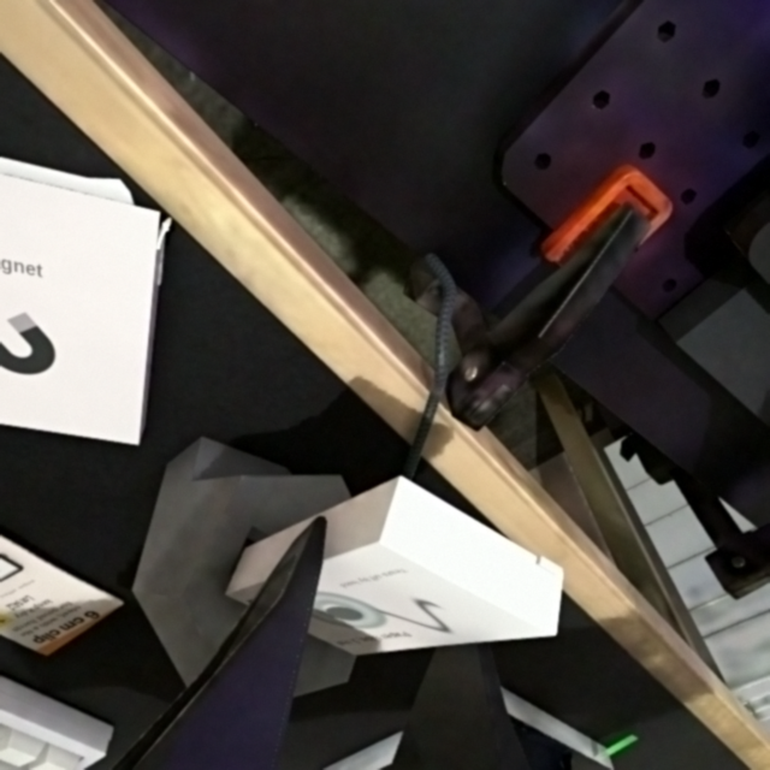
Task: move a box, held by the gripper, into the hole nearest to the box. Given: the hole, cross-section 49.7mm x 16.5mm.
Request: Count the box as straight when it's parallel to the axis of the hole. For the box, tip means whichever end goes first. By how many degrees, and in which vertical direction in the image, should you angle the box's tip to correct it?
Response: 10° up

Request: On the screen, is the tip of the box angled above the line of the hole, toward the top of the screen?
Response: No

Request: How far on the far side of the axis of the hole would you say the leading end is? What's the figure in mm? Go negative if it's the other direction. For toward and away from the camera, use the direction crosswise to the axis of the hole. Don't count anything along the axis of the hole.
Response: -2.8

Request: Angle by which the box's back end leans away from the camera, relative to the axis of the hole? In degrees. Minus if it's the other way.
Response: -10

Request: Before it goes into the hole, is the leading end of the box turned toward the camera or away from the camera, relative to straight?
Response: away

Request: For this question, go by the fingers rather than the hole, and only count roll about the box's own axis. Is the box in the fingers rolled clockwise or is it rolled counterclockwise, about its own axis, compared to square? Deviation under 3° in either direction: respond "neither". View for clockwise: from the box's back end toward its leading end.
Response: neither

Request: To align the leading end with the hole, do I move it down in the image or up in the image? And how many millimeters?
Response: up, 6.3 mm

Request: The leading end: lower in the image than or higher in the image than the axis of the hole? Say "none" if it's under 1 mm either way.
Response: lower
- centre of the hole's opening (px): (297, 582)
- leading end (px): (300, 602)
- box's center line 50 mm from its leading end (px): (386, 580)
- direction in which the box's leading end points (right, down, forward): [-0.55, 0.38, 0.75]
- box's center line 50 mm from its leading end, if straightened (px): (411, 618)
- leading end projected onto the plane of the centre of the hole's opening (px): (287, 601)
